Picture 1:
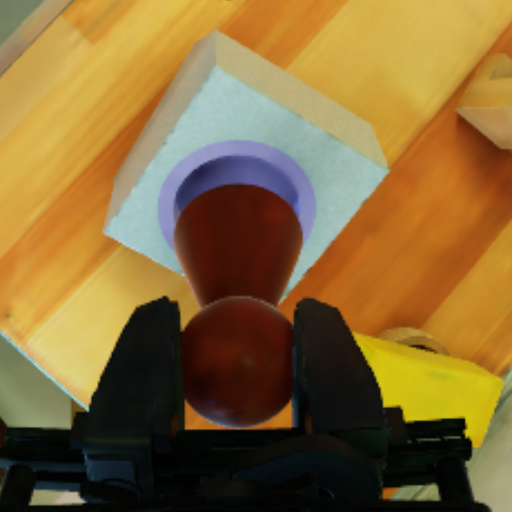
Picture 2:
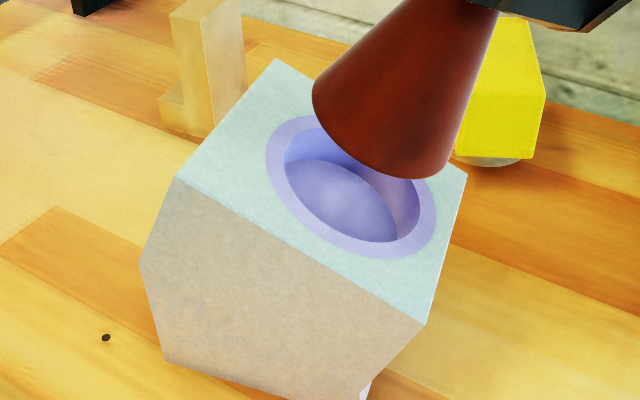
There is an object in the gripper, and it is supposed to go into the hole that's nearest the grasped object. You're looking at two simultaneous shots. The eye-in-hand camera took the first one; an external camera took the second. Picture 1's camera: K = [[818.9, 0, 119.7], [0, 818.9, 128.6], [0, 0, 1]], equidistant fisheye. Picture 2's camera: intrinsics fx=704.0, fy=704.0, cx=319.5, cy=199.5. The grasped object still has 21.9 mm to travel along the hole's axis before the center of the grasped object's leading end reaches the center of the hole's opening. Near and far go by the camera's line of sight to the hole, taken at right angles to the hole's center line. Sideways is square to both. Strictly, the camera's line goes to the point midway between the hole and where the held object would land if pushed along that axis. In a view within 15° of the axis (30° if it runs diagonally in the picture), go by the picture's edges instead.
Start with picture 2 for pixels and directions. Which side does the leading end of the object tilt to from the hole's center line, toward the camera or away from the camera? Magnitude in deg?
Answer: 1 degree away
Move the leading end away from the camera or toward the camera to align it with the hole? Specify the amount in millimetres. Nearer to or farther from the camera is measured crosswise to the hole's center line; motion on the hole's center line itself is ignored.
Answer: 2.2 mm away
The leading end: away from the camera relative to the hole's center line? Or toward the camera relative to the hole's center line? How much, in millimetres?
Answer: 2.2 mm toward
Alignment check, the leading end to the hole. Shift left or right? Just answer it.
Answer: Right
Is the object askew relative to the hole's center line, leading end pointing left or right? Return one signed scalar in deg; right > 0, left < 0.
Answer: -1
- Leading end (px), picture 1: x=238, y=238
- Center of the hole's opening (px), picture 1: x=236, y=212
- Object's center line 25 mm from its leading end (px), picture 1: x=238, y=287
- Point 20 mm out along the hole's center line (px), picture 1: x=238, y=245
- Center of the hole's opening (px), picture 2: x=353, y=181
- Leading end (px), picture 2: x=380, y=122
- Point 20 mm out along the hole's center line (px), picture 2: x=388, y=130
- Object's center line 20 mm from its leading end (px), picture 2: x=420, y=62
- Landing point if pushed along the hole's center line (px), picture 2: x=342, y=180
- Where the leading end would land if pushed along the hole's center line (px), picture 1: x=236, y=202
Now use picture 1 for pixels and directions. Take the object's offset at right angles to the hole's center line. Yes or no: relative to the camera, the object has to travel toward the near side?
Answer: No
